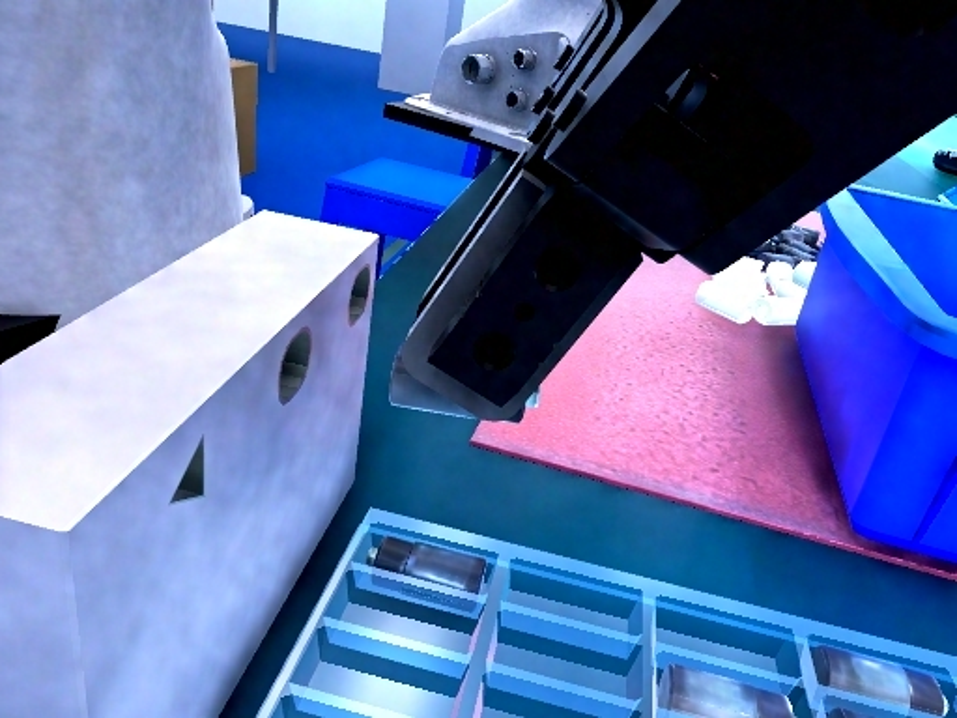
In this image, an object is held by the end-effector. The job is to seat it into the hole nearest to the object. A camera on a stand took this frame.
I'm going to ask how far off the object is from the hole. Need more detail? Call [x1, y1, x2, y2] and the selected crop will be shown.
[220, 150, 640, 570]
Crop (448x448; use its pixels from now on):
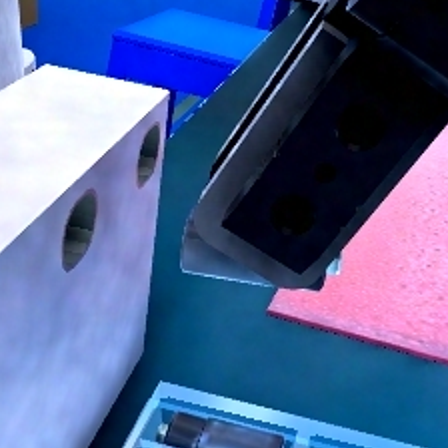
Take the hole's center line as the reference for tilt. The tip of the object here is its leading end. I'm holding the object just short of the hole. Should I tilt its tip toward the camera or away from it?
Away from the camera.
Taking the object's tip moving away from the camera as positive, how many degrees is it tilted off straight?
-4°
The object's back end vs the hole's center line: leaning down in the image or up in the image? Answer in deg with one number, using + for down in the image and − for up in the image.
-4
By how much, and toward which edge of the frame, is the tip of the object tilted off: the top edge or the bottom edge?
4° toward the bottom edge
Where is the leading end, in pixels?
(186, 237)
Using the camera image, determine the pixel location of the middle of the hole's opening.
(80, 229)
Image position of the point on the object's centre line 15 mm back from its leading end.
(274, 251)
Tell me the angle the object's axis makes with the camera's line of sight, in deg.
83
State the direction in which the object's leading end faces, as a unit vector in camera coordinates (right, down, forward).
[-0.99, -0.16, 0.02]
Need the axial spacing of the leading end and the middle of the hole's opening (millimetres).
17.7
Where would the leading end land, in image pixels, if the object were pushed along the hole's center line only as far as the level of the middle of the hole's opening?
(87, 214)
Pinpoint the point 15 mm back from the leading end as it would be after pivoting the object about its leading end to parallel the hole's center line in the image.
(272, 257)
